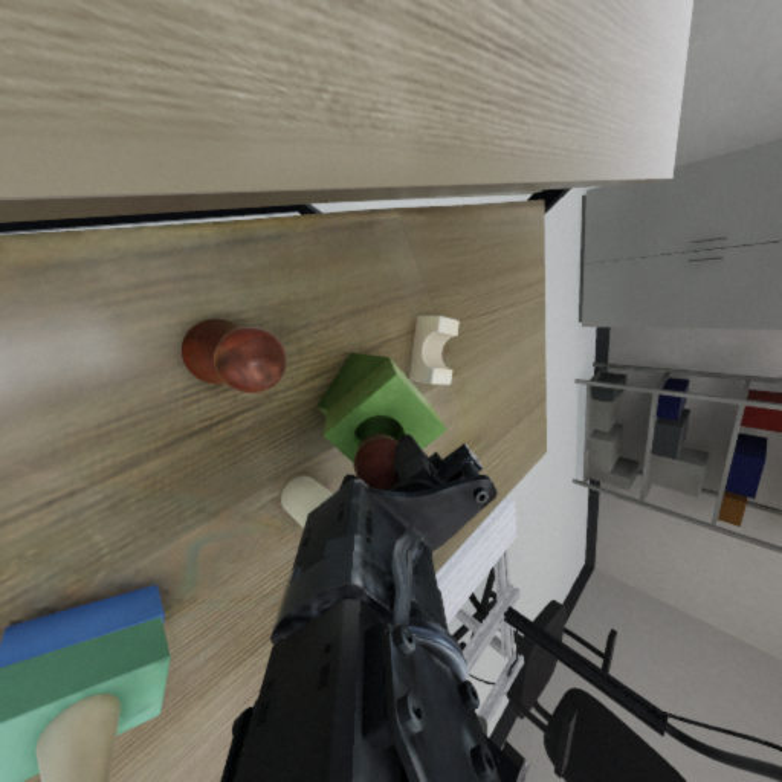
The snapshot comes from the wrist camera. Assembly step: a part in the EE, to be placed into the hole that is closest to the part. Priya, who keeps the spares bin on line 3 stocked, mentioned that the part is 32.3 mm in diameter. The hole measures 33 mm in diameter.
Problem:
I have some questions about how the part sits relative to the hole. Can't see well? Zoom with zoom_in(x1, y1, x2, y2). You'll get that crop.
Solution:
zoom_in(310, 360, 470, 520)
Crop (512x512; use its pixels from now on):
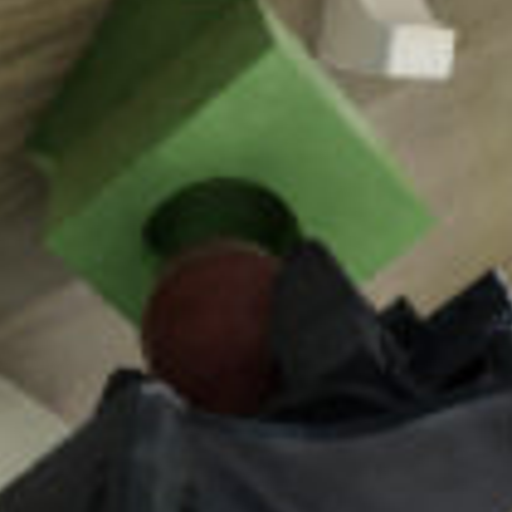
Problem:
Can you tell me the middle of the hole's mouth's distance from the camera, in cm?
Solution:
21.0 cm
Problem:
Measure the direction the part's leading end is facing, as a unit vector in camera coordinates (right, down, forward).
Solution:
[-0.25, -0.53, 0.81]
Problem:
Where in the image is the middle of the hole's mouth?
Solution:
(221, 253)
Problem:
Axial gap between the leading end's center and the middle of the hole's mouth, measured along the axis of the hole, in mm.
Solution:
7.3 mm
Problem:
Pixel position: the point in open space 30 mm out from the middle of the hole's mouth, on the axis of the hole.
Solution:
(235, 337)
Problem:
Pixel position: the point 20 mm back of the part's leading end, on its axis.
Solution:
(237, 363)
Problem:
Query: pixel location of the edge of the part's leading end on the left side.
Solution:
(147, 304)
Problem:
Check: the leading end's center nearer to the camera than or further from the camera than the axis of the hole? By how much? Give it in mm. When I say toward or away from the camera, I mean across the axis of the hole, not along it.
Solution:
3.0 mm further
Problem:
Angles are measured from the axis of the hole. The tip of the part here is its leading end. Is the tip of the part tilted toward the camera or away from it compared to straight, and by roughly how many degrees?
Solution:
Toward the camera, 13.6°
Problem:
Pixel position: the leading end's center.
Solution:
(213, 287)
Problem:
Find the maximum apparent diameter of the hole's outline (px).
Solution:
166
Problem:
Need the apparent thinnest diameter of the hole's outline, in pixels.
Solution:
147
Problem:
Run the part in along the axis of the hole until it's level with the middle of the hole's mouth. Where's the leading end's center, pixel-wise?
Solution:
(210, 268)
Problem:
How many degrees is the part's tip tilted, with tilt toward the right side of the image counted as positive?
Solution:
-6.8°
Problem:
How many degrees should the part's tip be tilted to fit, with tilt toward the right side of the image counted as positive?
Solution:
6.8°
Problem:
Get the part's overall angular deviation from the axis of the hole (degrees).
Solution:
15.2
